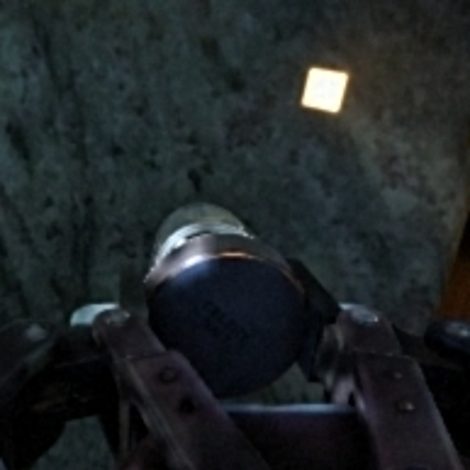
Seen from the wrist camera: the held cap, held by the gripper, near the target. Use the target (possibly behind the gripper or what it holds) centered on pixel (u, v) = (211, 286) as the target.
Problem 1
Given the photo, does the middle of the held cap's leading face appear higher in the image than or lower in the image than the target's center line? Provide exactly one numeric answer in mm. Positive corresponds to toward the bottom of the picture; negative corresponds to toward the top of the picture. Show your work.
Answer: Leading end at (217, 305), target at (211, 286)
Gap along the axis ≈ 23.5 mm
Pushed straight on, it lands at (211, 287)
Its miss has a component of 1.1 px toward the bottom of the picture
Scale that way ≈ 2.93 px/mm
Offset = 1.1 / 2.93 = 0.4 mm
=> 0.4
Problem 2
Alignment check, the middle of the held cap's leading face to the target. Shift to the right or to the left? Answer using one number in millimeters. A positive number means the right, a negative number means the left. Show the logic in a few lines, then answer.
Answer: Leading end at (217, 305), target at (211, 286)
Gap along the axis ≈ 23.5 mm
Pushed straight on, it lands at (211, 287)
Its miss has a component of 0.2 px to the right
Scale that way ≈ 3.03 px/mm
Offset = 0.2 / 3.03 = 0.1 mm
=> -0.1
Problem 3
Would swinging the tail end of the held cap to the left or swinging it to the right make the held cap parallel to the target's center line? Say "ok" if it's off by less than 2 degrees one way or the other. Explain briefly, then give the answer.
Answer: Leading end at (217, 305)
10 mm back along its center line: (223, 321)
If it were straight, that would be at (220, 315)
The difference has a component of 3.5 px to the right
At about 3.71 px/mm, that's 3.5 / 3.71 = 0.9 mm
Its tail end leans asin(0.9 / 10) = 5° that way, so its leading end points to the left
=> Left
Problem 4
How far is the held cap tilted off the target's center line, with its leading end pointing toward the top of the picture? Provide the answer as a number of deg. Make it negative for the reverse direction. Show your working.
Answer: Leading end at (217, 305)
10 mm back along its center line: (223, 321)
If it were straight, that would be at (220, 315)
The difference has a component of 6.7 px toward the bottom of the picture
At about 3.55 px/mm, that's 6.7 / 3.55 = 1.9 mm
Its tail end leans asin(1.9 / 10) = 11° that way, so its leading end points toward the top of the picture
=> 11
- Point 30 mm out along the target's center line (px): (218, 310)
